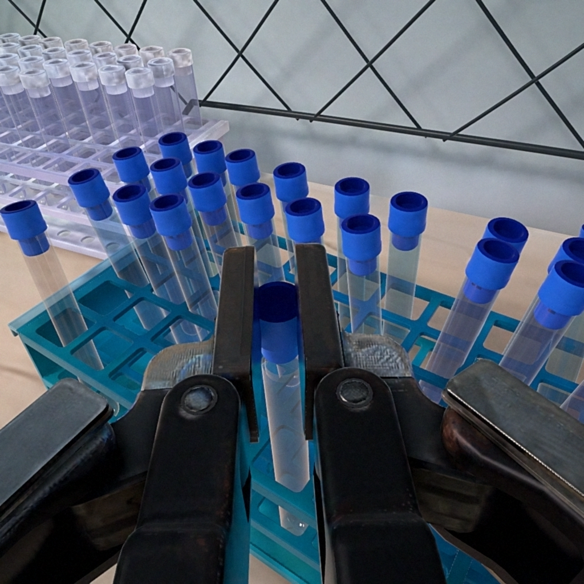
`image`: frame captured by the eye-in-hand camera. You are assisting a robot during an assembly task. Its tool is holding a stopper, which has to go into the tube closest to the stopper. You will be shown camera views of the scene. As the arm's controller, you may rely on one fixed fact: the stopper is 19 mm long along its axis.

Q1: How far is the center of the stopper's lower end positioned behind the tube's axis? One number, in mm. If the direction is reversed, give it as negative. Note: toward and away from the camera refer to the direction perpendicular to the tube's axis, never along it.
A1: -3
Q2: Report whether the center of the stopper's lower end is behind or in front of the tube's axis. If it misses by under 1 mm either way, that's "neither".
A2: in front
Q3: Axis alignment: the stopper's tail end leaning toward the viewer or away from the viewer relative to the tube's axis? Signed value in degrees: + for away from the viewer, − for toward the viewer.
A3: -6
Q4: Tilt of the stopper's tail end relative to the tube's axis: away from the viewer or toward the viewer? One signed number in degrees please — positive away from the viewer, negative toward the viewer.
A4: -6
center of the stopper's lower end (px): [280, 350]
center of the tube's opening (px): [283, 361]
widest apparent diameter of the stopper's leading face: 39 px
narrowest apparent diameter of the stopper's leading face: 31 px
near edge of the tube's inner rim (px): [284, 375]
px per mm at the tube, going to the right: 3.7
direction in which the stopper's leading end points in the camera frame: [0.03, 0.69, 0.73]
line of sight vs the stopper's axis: 37°
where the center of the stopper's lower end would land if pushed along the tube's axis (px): [282, 368]
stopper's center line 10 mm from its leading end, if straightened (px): [278, 322]
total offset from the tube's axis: 3 mm
